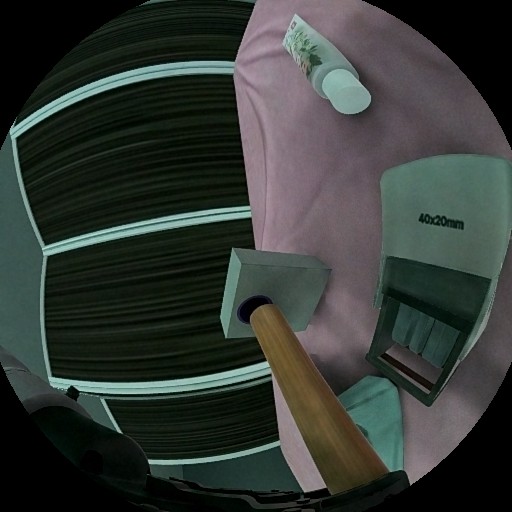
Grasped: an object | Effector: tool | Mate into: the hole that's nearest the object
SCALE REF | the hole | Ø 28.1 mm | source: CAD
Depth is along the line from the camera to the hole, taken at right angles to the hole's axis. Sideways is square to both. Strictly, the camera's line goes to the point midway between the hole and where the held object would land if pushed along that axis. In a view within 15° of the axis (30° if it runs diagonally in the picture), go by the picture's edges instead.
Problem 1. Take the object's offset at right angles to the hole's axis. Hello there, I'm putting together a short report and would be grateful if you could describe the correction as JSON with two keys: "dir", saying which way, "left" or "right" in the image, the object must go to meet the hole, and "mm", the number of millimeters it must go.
{"dir": "left", "mm": 5.1}
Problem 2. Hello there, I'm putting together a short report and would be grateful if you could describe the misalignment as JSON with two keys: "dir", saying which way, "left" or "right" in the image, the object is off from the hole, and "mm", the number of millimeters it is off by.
{"dir": "right", "mm": 5.1}
